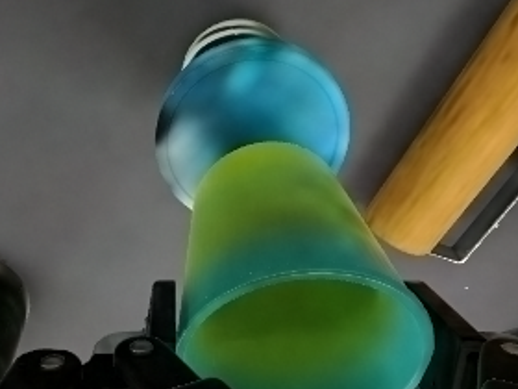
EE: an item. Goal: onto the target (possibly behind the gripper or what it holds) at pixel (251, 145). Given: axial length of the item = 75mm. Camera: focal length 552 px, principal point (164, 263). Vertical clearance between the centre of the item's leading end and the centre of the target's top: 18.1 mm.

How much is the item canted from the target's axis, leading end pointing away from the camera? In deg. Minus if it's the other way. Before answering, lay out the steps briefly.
If it were straight, the item would be seen about 33° from end-on
It's seen about 35° from end-on
Its tail end leans 35 - 33 = 2° away from the camera, so its leading end points toward the camera
Answer: -2

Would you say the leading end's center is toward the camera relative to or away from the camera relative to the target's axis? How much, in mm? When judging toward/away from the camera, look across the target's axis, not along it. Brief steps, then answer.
Leading end at (264, 203), target at (251, 145)
Gap along the axis ≈ 18.1 mm
Pushed straight on, it lands at (258, 178)
Its miss has a component of 33.6 px away from the camera
Scale that way ≈ 2.34 px/mm
Offset = 33.6 / 2.34 = 14.4 mm
Answer: 14.4 mm away

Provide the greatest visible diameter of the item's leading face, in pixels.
144

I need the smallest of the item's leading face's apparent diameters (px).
116

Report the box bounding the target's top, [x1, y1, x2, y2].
[155, 46, 348, 226]

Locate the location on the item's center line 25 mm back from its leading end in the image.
(273, 246)

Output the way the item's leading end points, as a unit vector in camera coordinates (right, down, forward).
[0.02, -0.64, 0.77]

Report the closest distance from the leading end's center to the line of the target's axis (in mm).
14.4
